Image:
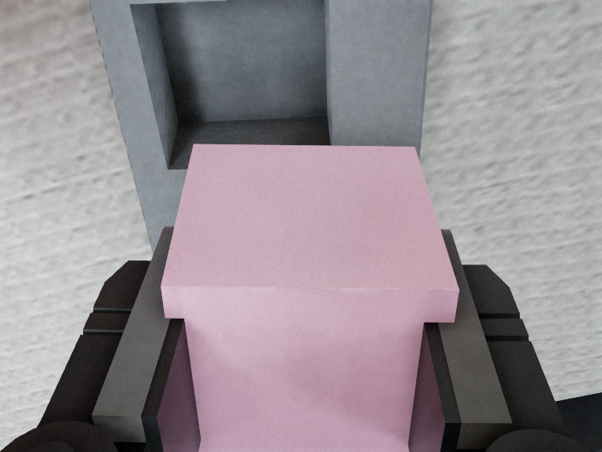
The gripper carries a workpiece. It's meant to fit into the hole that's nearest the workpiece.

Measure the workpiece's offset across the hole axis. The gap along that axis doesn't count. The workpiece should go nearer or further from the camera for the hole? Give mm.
Nearer, 9.2 mm.
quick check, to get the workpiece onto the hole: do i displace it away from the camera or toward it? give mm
toward the camera, 9.2 mm
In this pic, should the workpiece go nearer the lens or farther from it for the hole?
Nearer
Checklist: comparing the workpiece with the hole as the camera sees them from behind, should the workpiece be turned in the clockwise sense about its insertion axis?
No
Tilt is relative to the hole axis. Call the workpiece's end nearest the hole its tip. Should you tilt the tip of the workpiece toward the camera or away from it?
toward
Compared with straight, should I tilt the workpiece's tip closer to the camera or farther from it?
Closer to the camera.
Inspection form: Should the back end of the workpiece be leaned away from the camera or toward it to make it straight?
The back end should be leaned 5.3° away from the camera.
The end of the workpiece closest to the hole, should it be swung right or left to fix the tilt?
It should be swung left.
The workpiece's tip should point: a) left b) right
a
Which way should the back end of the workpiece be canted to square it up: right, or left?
It should be canted right.
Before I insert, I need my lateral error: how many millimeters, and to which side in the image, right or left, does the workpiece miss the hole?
12.7 mm, right
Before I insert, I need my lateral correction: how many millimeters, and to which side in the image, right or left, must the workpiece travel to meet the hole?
12.7 mm, left
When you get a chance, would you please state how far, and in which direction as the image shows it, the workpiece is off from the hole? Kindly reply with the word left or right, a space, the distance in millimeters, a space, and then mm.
right 12.7 mm
